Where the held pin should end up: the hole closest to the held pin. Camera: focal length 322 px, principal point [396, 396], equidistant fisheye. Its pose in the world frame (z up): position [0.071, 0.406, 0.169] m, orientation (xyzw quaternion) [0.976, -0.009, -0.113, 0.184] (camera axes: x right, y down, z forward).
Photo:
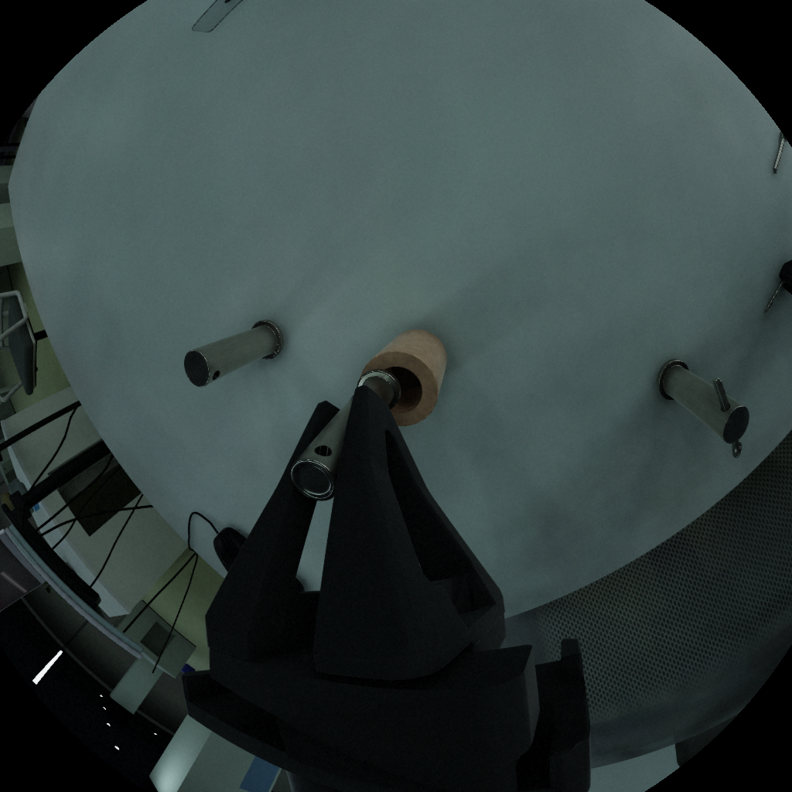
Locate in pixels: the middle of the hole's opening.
[397, 390]
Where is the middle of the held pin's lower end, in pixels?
[379, 389]
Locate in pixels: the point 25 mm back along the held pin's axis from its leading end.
[360, 415]
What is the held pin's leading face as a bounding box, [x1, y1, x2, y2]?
[358, 368, 401, 409]
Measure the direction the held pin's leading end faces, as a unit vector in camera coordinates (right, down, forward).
[0.21, -0.37, 0.90]
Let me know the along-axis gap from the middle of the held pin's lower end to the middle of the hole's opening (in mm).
0.3
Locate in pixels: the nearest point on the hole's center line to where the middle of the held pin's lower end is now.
[397, 390]
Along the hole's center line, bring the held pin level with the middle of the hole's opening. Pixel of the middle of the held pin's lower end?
[379, 389]
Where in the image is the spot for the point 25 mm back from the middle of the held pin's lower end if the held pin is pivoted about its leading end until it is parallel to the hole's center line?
[360, 414]
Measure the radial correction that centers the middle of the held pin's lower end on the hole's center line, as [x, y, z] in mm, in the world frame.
[7.4, -0.5, 0.0]
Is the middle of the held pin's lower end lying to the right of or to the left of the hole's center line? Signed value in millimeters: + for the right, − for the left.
-7.4
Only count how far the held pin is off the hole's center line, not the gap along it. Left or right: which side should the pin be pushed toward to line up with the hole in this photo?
right
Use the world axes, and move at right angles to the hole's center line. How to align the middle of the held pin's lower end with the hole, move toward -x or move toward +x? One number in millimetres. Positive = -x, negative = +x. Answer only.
-7.4
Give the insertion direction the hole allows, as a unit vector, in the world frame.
[0.00, 0.00, -1.00]
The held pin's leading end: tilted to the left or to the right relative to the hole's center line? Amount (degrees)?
0°
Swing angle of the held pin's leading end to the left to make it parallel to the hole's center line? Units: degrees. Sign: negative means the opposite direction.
0
